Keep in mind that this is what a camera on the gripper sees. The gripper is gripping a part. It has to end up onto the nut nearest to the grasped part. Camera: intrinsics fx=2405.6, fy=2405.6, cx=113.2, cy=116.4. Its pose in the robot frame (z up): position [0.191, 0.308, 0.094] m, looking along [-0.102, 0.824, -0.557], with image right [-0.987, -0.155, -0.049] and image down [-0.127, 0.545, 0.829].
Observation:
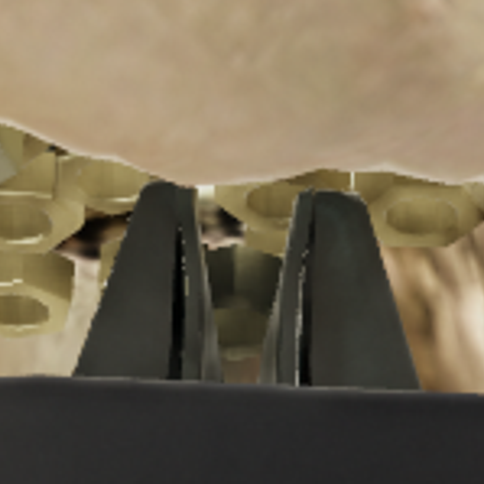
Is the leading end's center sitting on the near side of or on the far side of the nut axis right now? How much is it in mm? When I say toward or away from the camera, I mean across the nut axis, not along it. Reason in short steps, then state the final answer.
Leading end at [235, 276], nut at [113, 182]
Gap along the axis ≈ 8.6 mm
Pushed straight on, it lands at [238, 162]
Its miss has a component of 25.3 px to the near side
Scale that way ≈ 8.12 px/mm
Offset = 25.3 / 8.12 = 3.1 mm
Answer: near side, 3.1 mm

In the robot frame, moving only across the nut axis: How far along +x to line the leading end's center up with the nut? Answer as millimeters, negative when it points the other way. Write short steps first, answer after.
Move right ≈ -8.2 mm, along [-0.99, -0.15, 0.00]
Move to the far side ≈ 3.1 mm, along [-0.15, 0.99, 0.00]
x: -8.2 × -0.99 + 3.1 × -0.15 = 7.7 mm
Answer: +7.7

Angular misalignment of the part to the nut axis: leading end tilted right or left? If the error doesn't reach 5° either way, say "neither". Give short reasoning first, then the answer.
Leading end at [235, 276]
10 mm back along its center line: [231, 418]
If it were straight, that would be at [231, 417]
The difference has a component of 0.2 px left
At about 16.3 px/mm, that's 0.2 / 16.3 = 0.0 mm
Its back end leans asin(0.0 / 10) = 0° that way
Answer: neither

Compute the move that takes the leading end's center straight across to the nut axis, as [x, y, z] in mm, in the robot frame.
[7.6, 4.3, 0.0]

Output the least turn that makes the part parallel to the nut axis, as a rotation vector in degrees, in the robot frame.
[0, 0, 0]

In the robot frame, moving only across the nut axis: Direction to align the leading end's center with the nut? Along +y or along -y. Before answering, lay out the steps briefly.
Move right ≈ -8.2 mm, along [-0.99, -0.15, 0.00]
Move to the far side ≈ 3.1 mm, along [-0.15, 0.99, 0.00]
y: -8.2 × -0.15 + 3.1 × 0.99 = 4.3 mm
Answer: +y

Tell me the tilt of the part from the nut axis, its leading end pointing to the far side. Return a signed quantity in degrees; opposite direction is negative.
0

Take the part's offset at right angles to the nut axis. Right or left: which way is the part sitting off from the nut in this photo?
right

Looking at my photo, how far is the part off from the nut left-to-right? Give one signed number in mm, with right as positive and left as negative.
+8.2 mm

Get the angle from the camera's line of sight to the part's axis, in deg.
60°

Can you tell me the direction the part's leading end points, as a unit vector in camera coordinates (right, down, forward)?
[0.05, -0.83, 0.55]

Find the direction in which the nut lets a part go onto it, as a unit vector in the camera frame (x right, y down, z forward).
[0.05, -0.83, 0.56]
